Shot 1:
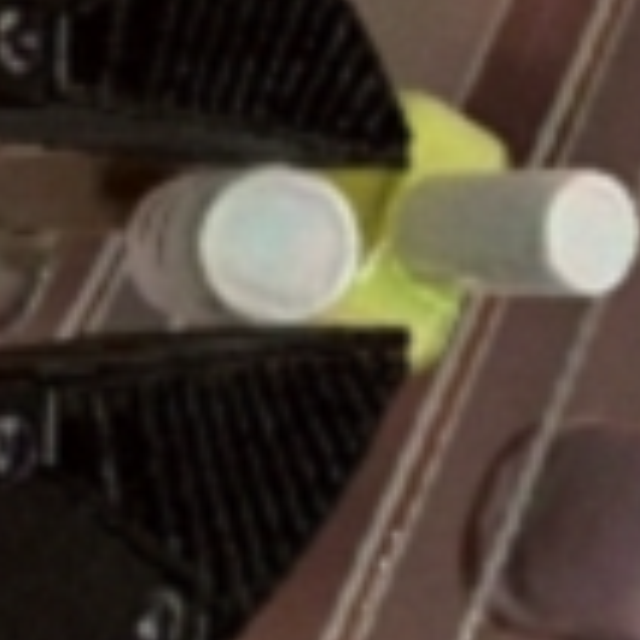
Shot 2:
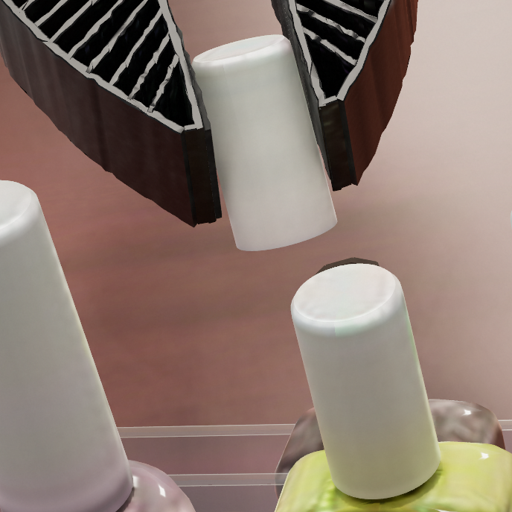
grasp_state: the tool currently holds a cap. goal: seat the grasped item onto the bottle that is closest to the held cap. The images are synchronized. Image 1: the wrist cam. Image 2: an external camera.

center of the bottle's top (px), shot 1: (142, 181)
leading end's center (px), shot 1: (204, 248)
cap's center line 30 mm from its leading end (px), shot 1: (279, 245)
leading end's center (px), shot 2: (286, 233)
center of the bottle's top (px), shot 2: (345, 278)
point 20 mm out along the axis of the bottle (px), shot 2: (319, 170)
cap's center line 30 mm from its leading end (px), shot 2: (238, 48)
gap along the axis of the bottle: 11.5 mm
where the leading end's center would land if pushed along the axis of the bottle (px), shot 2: (302, 294)
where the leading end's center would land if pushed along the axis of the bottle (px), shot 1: (149, 247)
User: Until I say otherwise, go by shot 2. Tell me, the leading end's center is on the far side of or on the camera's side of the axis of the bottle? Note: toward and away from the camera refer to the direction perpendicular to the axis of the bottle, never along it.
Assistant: camera's side
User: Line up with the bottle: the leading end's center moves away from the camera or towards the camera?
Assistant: away
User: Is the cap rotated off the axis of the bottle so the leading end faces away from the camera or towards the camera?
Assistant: towards
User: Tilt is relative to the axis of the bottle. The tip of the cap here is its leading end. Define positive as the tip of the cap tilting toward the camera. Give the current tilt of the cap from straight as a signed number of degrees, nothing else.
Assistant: 17
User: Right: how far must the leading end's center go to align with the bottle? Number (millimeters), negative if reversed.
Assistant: 7.3
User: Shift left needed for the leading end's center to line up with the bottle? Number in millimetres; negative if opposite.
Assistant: -7.3
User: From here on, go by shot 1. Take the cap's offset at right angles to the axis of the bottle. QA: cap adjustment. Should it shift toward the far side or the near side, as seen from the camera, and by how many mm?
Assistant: Near side, 0.8 mm
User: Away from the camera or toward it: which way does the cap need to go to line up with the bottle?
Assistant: toward
